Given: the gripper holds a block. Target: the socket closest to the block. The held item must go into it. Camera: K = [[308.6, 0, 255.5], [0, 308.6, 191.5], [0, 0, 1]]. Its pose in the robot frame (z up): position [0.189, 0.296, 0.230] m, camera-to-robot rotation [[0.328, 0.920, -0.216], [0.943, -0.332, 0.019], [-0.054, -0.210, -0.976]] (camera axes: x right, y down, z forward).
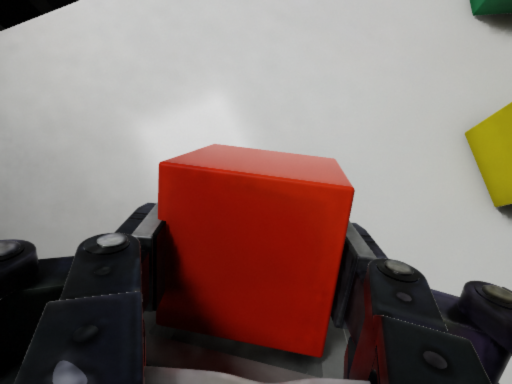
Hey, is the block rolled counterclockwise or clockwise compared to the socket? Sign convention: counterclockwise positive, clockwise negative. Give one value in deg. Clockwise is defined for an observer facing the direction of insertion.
-1
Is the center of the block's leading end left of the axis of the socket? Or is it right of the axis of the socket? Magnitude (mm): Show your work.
Leading end at [250, 294], socket at [247, 308]
Gap along the axis ≈ 4.3 mm
Pushed straight in, it lands at [248, 304]
Its miss has a component of 0.6 px right
Scale that way ≈ 2.78 px/mm
Offset = 0.6 / 2.78 = 0.2 mm
So: 0.2 mm right
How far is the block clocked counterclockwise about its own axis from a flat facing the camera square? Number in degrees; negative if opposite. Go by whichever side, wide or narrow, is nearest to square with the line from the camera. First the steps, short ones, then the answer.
Across its leading end, its midline runs from [185, 282] to [319, 306]
Square to the camera, that would run from [183, 286] to [318, 302]
So it's rolled about 6° clockwise
So: -6
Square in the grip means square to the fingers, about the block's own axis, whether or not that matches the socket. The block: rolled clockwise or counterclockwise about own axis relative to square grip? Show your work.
Across its leading end, its midline runs from [185, 282] to [319, 306]
Square in the fingers, that would run from [182, 288] to [317, 299]
So it's rolled about 10° clockwise
So: clockwise
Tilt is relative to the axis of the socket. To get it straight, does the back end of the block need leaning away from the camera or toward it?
Away from the camera
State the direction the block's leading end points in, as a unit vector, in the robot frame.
[0.79, -0.41, -0.45]
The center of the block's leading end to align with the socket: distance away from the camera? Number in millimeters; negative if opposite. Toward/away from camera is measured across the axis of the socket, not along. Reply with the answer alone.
-2.2
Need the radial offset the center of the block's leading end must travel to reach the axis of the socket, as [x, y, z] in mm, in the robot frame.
[0.6, -0.5, 2.1]
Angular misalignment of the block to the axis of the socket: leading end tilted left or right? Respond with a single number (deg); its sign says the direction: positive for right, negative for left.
4
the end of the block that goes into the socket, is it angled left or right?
right
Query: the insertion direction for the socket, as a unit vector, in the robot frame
[0.79, -0.49, -0.37]
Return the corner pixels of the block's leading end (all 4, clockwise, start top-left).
[206, 253], [316, 272], [322, 360], [154, 325]
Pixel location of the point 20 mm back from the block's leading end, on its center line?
[256, 243]
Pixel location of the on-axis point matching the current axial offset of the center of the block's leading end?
[249, 297]
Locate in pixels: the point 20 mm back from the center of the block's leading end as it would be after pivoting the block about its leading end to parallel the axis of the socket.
[260, 242]
